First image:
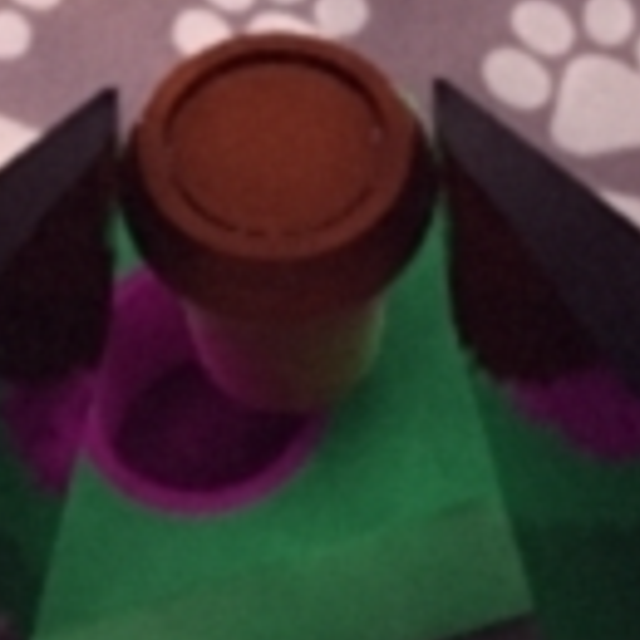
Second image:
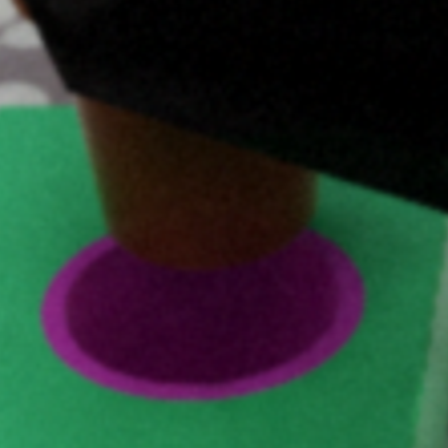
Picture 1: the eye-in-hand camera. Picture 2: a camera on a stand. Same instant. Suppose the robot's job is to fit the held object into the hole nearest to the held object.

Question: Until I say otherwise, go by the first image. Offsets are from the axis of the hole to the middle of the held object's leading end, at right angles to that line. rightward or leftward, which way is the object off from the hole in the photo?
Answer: rightward

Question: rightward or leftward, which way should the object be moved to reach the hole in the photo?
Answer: leftward

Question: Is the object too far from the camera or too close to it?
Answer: Too far from the camera, by 2 mm.

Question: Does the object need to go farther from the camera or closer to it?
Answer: Closer to the camera, by 2 mm.

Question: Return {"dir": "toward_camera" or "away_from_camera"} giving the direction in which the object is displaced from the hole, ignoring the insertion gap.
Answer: {"dir": "away_from_camera"}
